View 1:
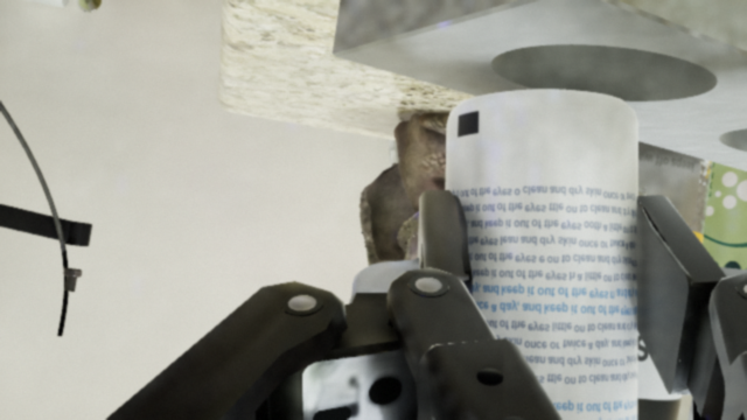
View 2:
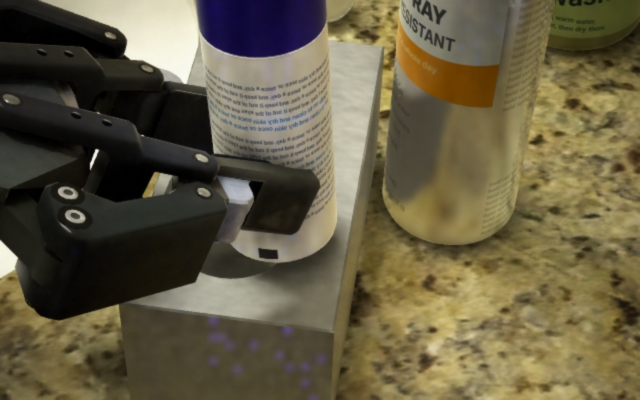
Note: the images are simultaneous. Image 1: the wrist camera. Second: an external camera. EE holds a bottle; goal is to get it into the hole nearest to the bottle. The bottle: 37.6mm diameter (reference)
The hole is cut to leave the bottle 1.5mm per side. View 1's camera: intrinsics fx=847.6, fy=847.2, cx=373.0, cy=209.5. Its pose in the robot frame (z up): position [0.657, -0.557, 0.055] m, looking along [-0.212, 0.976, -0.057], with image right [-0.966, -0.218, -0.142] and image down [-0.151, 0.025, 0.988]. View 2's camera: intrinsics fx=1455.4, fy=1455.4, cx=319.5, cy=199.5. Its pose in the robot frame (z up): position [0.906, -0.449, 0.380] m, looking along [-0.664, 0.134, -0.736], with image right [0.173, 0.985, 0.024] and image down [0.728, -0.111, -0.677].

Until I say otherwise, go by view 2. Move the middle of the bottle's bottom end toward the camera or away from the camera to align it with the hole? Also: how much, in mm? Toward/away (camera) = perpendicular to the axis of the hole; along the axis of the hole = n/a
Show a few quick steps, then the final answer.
View 2: leading end at (280, 228), hole at (232, 231)
View 1: leading end at (540, 105), hole at (600, 76)
Let g be the gap along the axis, d the offset away from view 2's camera, and s the offset to the right in view 2
s ≈ 15.9 mm
In view 2 it looks 0.7 mm out along the axis: 0.66 g + 0.75 d - 0.02 s = 0.7
In view 1 it looks 6.9 mm out along the axis: 0.97 g + 0.13 d + 0.2 s = 6.9
Solving: g = 4.1 mm, d = -2.3 mm
=> Away, 2.3 mm
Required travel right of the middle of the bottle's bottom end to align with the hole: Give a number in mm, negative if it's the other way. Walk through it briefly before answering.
Leading end at (280, 228), hole at (232, 231)
Gap along the axis ≈ 4.2 mm
Pushed straight in, it lands at (280, 236)
Its miss has a component of 47.9 px right
Scale that way ≈ 3.01 px/mm
Offset = 47.9 / 3.01 = 15.9 mm
=> -15.9
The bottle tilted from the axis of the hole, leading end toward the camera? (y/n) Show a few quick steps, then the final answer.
If it were straight, the bottle would be seen about 41° from end-on
It's seen about 47° from end-on
Its back end leans 47 - 41 = 6° away from the camera, so its leading end points toward the camera
=> Yes
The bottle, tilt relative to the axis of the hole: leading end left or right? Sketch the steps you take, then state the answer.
Leading end at (280, 228)
50 mm back along its center line: (270, 109)
If it were straight, that would be at (281, 119)
The difference has a component of 10.6 px left
At about 3.27 px/mm, that's 10.6 / 3.27 = 3.2 mm
Its back end leans asin(3.2 / 50) = 4° that way, so its leading end points right
=> Right
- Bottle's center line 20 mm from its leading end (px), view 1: (539, 204)
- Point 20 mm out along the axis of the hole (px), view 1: (586, 182)
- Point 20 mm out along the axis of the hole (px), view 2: (231, 190)
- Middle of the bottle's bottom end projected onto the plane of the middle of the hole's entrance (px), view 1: (543, 85)
